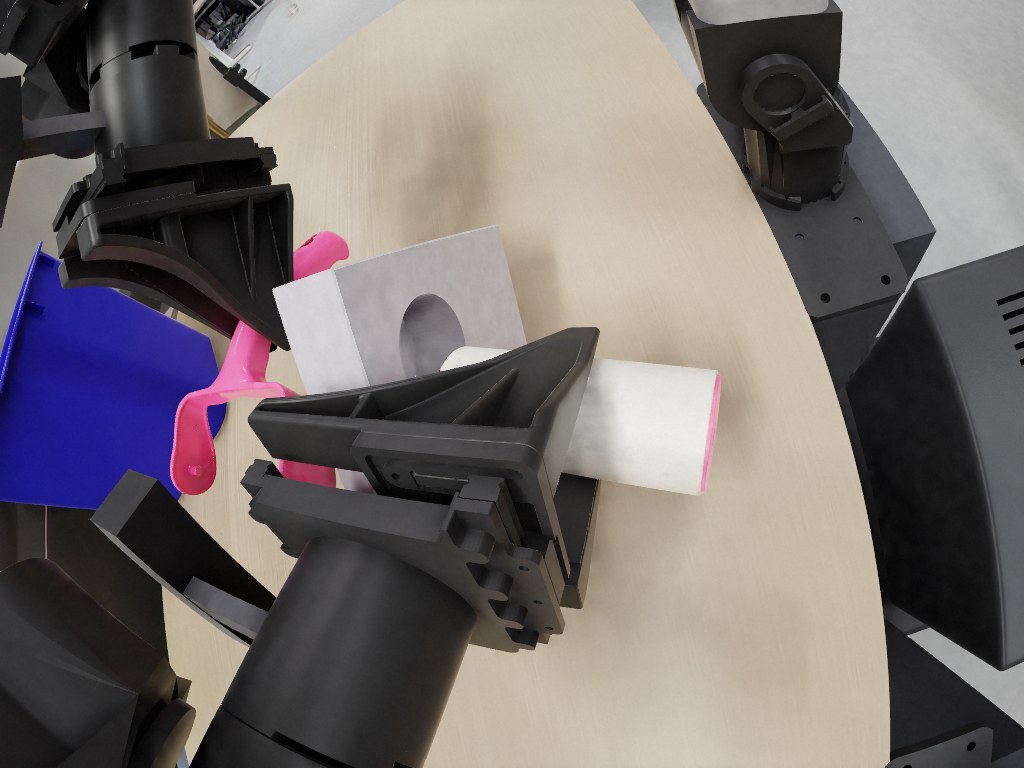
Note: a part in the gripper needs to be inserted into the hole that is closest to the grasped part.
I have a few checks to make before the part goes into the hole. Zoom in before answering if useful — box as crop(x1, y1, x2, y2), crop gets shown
crop(310, 210, 770, 670)
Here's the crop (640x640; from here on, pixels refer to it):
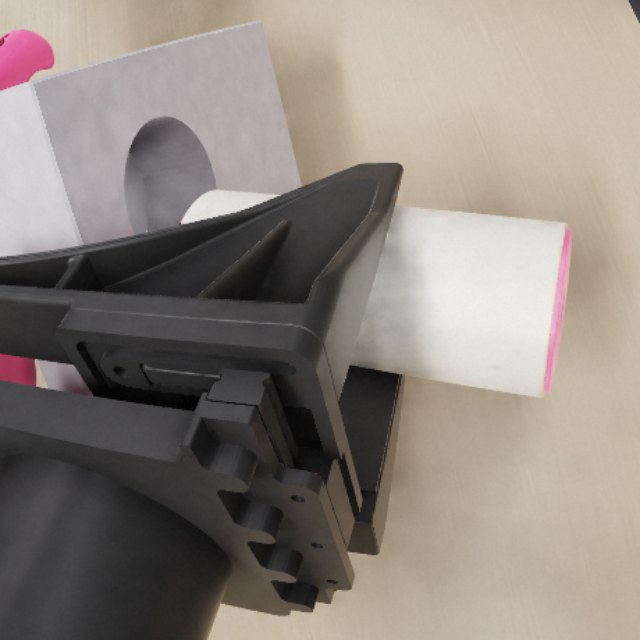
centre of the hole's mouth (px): (175, 194)
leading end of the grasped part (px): (208, 262)
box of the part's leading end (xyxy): [165, 189, 244, 333]
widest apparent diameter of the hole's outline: 159 px
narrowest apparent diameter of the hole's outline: 92 px
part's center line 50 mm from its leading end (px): (369, 285)
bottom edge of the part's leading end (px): (205, 332)
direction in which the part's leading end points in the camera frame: [-0.89, -0.11, 0.44]
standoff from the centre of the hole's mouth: 9 mm
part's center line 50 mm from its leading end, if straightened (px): (369, 250)
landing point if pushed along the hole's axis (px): (184, 263)

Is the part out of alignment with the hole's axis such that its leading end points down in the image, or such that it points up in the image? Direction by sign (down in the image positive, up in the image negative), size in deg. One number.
-10

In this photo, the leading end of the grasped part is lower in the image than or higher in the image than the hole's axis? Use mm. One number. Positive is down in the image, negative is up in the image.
21

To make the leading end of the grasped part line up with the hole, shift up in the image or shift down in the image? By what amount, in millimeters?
up, 21 mm

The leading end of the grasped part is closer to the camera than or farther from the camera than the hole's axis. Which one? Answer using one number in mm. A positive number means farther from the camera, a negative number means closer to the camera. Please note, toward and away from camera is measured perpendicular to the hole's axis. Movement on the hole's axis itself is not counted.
1

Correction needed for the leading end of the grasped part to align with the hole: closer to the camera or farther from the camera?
closer
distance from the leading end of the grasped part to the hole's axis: 21 mm
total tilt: 10°
